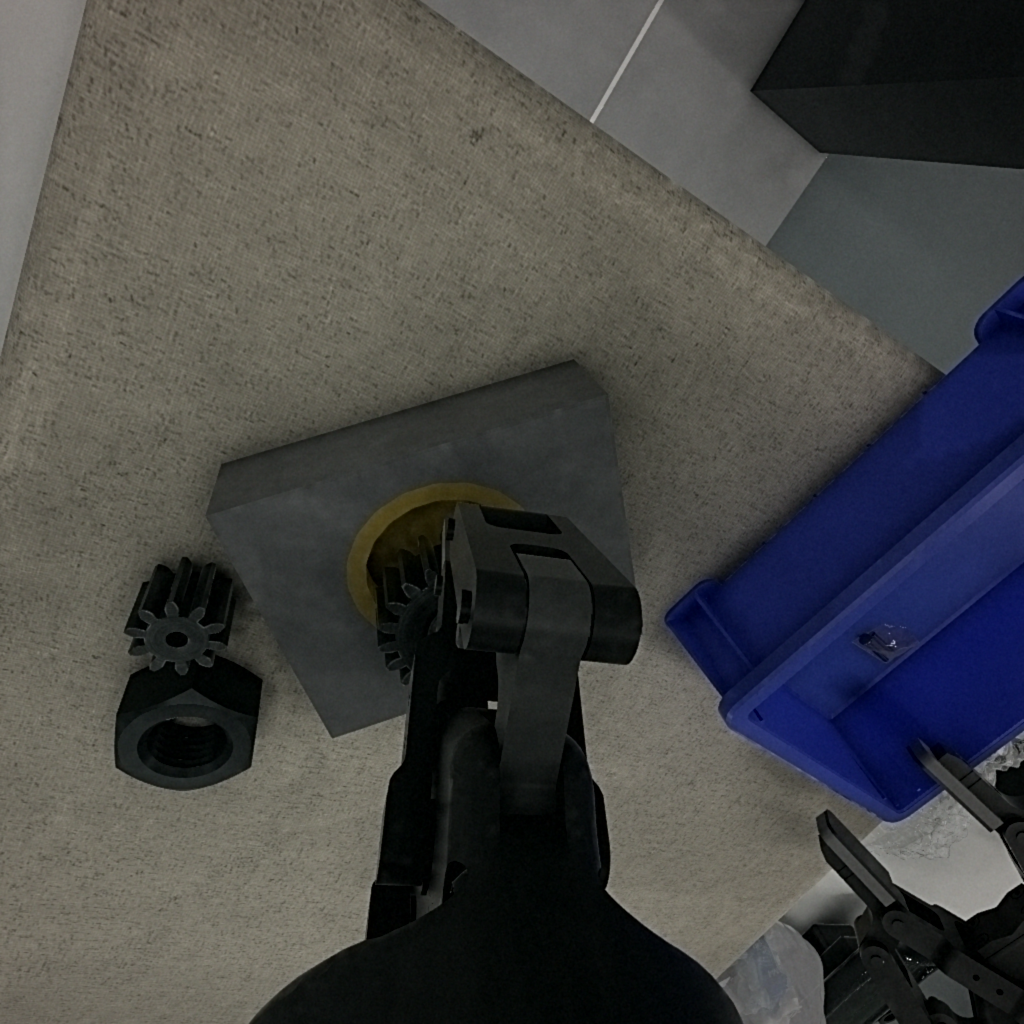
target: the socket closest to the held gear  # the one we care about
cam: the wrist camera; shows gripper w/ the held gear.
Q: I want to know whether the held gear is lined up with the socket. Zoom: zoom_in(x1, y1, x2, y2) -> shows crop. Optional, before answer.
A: zoom_in(270, 370, 600, 700)
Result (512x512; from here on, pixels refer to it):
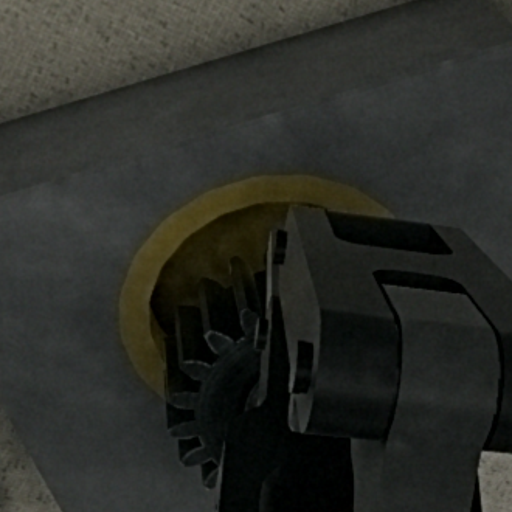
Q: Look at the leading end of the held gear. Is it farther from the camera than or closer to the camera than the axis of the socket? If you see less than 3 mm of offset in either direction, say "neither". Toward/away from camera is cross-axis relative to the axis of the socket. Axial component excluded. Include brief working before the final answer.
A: Leading end at (286, 349), socket at (275, 309)
Gap along the axis ≈ 3.3 mm
Pushed straight in, it lands at (283, 340)
Its miss has a component of 32.3 px farther from the camera
Scale that way ≈ 3.84 px/mm
Offset = 32.3 / 3.84 = 8.4 mm
Final answer: farther
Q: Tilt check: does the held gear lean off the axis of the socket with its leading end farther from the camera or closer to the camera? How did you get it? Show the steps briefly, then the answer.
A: Leading end at (286, 349)
10 mm back along its center line: (293, 377)
If it were straight, that would be at (293, 380)
The difference has a component of 2.7 px closer to the camera
At about 3.86 px/mm, that's 2.7 / 3.86 = 0.7 mm
Its rear end leans asin(0.7 / 10) = 4° that way, so its leading end points farther from the camera
Final answer: farther
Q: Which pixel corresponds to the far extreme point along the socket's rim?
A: (298, 400)
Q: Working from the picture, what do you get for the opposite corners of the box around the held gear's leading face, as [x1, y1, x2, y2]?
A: [163, 243, 402, 446]
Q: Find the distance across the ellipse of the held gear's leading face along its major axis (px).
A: 242 px
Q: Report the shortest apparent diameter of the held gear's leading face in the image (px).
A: 199 px
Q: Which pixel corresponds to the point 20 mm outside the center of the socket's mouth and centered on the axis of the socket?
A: (290, 369)
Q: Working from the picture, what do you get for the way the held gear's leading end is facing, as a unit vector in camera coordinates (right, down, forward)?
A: [-0.22, -0.44, 0.87]
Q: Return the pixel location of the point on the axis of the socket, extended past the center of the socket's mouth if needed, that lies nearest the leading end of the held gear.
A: (277, 318)
